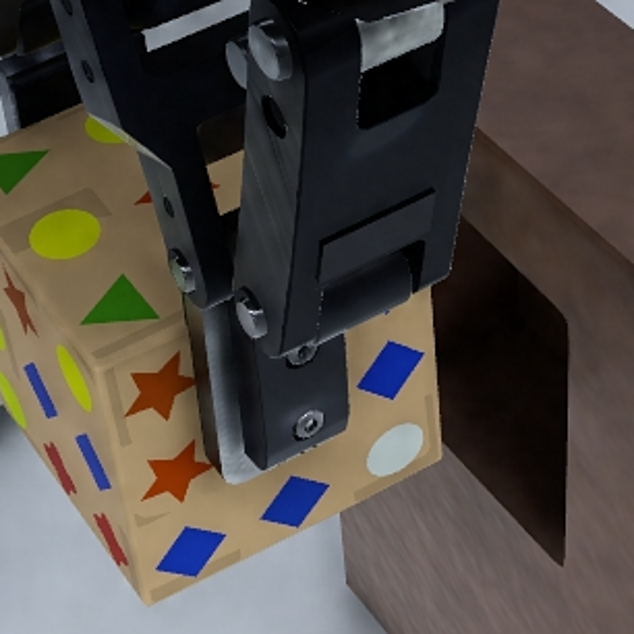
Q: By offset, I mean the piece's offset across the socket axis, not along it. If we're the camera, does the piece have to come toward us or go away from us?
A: away from us

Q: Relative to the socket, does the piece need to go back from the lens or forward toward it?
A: Back from the lens, 20.9 mm.

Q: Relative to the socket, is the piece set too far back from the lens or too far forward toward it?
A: Too far forward toward the lens, 20.9 mm.

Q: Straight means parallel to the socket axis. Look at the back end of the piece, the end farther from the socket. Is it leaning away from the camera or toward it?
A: Away

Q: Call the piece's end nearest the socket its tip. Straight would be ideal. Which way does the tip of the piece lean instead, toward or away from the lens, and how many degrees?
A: Toward the lens, 2°

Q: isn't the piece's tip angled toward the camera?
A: yes

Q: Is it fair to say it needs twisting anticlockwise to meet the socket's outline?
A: Yes

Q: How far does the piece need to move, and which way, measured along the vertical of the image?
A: 23.4 mm toward the bottom

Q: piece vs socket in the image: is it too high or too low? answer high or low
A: high

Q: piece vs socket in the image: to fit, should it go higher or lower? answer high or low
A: low
